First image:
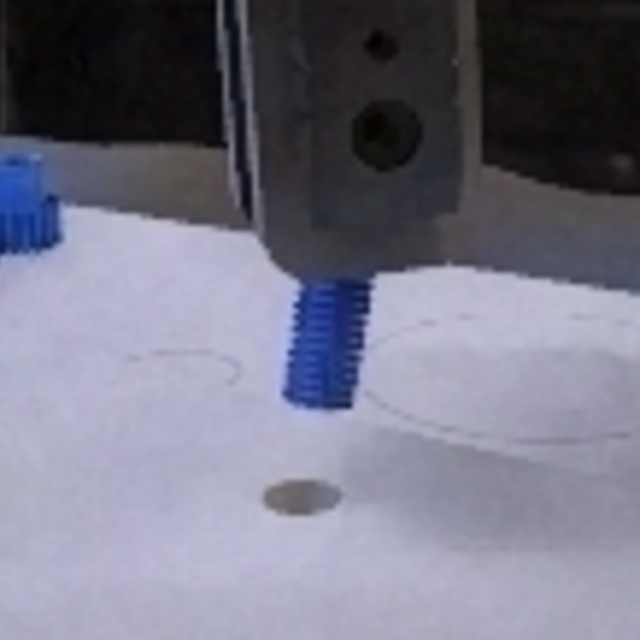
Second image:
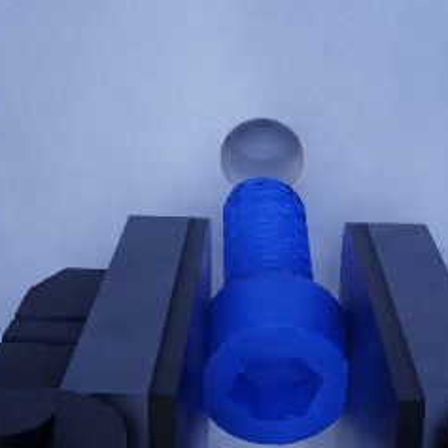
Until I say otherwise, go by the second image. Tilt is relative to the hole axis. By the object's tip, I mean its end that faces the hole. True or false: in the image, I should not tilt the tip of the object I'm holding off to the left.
True

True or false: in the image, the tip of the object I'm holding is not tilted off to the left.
False

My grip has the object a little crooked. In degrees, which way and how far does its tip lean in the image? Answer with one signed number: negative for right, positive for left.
2.9°

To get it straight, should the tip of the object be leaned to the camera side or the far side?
Lean it 10.6° to the far side.

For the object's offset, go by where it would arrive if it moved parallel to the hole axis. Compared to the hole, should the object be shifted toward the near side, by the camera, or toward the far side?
Toward the near side, 2.1 mm.
